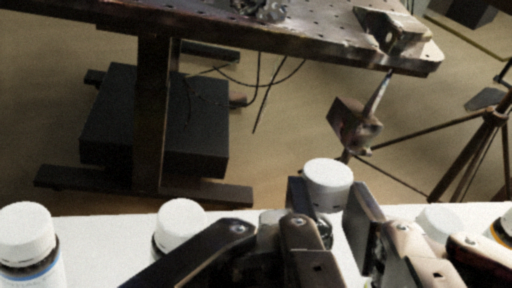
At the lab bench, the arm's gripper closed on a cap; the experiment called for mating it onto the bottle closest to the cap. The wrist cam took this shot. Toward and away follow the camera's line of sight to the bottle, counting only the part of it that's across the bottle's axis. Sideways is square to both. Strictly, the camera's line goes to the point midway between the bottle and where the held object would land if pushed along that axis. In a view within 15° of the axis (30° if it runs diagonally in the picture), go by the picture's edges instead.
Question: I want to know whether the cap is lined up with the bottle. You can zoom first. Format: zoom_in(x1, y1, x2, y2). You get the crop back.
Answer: zoom_in(250, 120, 390, 260)
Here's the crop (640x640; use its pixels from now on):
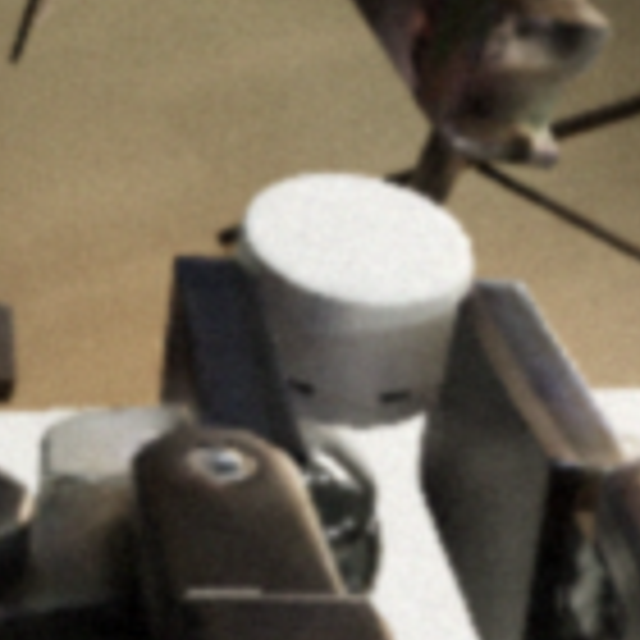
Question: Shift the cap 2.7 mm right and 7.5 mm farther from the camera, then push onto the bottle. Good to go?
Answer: No. Swing the cap's rear end 12° right and 5° closer to the camera, pivoting on its lower end. Then make that move, and slide it straight on.
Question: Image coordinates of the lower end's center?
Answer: [333, 354]
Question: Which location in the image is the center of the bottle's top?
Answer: [305, 474]
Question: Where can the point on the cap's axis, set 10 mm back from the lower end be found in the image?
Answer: [351, 268]
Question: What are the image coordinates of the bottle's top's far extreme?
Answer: [329, 424]
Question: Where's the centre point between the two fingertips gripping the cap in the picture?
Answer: [334, 366]
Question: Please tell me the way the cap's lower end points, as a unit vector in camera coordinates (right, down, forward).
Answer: [-0.07, 0.85, 0.52]
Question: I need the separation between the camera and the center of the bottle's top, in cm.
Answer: 19.8 cm
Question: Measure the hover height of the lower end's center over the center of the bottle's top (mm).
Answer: 24.2
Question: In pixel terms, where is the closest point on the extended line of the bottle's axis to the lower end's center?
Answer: [383, 320]
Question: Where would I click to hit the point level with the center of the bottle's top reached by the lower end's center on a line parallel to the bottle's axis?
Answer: [257, 509]
